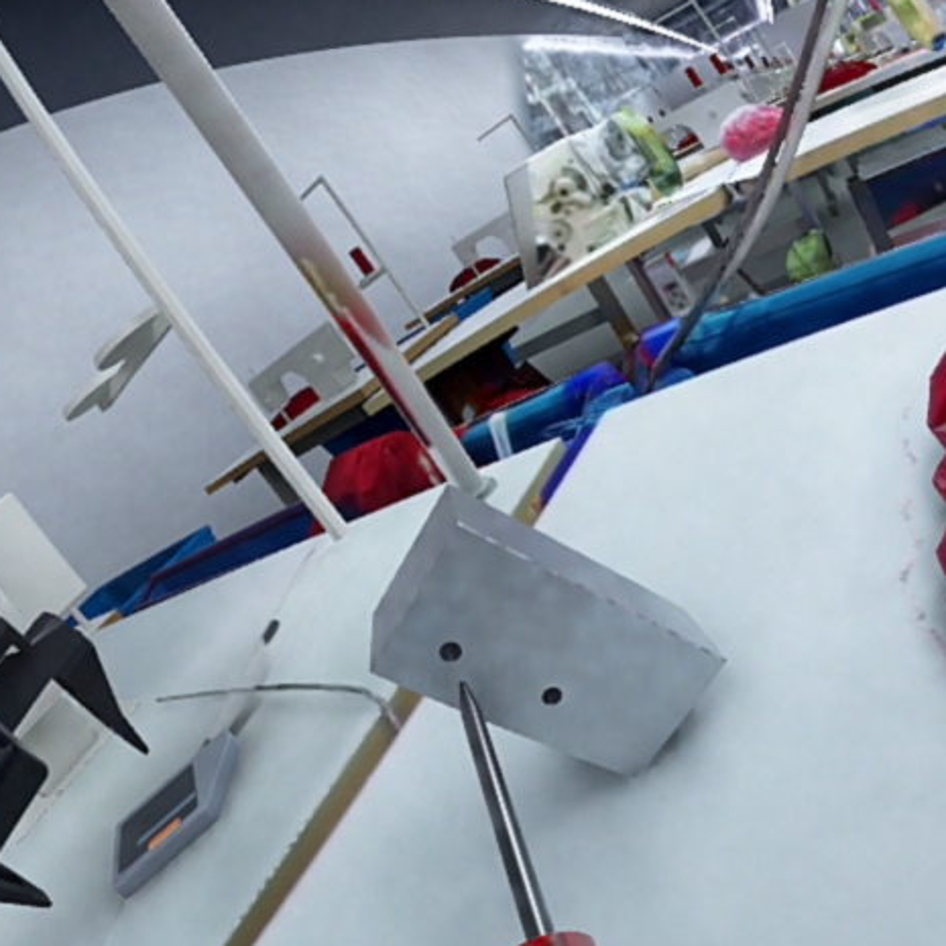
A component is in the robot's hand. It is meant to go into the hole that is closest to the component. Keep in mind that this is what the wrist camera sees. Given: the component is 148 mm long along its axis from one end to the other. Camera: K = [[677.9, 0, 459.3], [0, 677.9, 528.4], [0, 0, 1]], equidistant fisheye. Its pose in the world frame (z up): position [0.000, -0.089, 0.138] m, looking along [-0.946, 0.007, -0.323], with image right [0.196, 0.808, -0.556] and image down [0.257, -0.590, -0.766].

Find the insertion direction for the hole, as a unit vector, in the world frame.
[-0.99, 0.13, 0.00]
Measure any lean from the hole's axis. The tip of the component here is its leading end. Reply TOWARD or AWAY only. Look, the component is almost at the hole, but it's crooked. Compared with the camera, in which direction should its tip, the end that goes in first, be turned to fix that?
AWAY
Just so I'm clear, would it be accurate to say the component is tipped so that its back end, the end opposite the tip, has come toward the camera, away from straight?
No
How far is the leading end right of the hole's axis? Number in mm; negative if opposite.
1.6
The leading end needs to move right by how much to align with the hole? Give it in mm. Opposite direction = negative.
-1.6
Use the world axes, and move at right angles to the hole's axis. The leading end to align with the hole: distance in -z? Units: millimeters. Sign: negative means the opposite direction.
-7.9
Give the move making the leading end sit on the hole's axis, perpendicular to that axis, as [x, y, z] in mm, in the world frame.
[0.3, 2.1, 7.9]
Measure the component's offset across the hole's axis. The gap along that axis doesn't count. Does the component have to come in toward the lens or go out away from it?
in
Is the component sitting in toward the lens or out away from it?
out
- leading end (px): [462, 684]
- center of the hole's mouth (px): [450, 651]
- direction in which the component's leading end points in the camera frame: [-0.17, -0.38, 0.91]
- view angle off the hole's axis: 30 deg
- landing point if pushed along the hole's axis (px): [461, 679]
